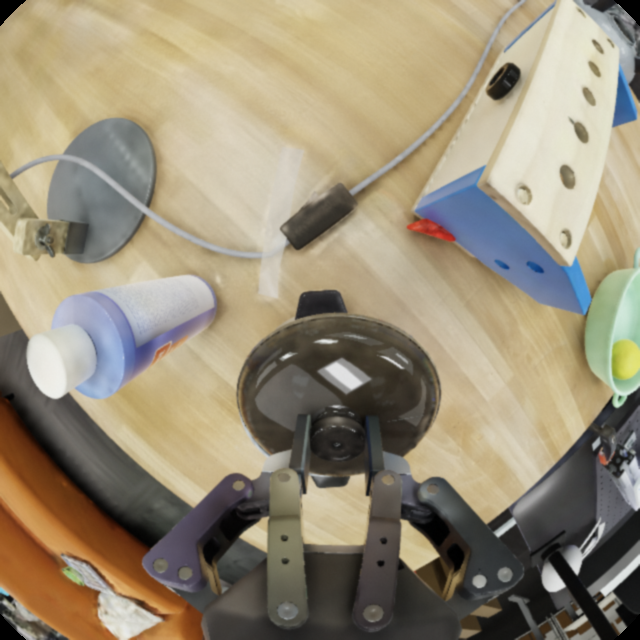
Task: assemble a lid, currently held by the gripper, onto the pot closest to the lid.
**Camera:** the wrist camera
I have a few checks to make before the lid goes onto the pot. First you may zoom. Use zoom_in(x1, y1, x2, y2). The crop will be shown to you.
zoom_in(200, 180, 510, 490)
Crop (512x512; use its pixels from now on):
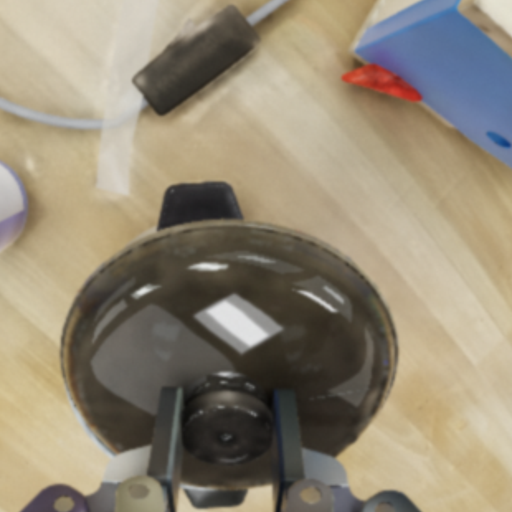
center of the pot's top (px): [210, 379]
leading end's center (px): [229, 375]
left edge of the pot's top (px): [64, 392]
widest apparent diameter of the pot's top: 295 px
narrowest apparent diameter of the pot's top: 257 px
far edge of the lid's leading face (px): [243, 477]
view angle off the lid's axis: 41 degrees
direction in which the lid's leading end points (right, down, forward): [0.06, -0.41, 0.91]
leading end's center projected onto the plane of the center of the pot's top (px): [225, 351]
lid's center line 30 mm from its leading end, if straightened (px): [236, 419]
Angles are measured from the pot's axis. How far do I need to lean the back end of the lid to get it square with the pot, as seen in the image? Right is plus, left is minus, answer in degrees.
6°
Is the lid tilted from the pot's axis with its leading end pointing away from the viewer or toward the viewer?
toward
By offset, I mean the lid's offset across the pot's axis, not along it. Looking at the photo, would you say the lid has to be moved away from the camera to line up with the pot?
Yes
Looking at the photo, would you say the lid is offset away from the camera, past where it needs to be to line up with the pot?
No
